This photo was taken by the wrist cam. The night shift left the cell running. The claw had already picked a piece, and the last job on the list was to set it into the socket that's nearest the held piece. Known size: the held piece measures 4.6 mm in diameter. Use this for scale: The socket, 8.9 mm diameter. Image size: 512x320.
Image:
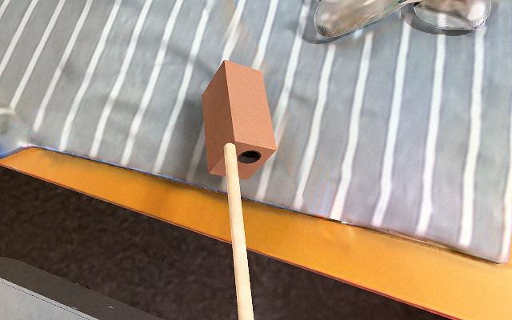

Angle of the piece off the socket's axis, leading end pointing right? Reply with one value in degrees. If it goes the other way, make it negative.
1
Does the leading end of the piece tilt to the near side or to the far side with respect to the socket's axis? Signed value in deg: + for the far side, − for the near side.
1
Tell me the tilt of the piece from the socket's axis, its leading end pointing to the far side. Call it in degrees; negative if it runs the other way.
1
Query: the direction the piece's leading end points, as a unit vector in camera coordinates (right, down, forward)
[-0.11, -0.83, 0.55]
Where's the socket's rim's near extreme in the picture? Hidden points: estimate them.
(249, 151)
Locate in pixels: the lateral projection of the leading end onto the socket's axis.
(250, 162)
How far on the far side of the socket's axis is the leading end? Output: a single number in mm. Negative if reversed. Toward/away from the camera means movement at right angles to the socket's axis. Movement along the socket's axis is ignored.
-15.5
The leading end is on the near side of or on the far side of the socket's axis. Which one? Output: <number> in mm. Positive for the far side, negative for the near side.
-15.5
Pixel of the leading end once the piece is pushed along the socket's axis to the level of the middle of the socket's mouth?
(228, 138)
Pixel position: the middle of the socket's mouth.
(249, 157)
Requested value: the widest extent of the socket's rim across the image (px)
20
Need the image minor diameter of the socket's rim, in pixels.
11
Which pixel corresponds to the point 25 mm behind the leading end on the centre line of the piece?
(234, 200)
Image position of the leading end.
(229, 144)
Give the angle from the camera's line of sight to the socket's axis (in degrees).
57
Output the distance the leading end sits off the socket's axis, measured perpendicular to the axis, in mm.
17.3
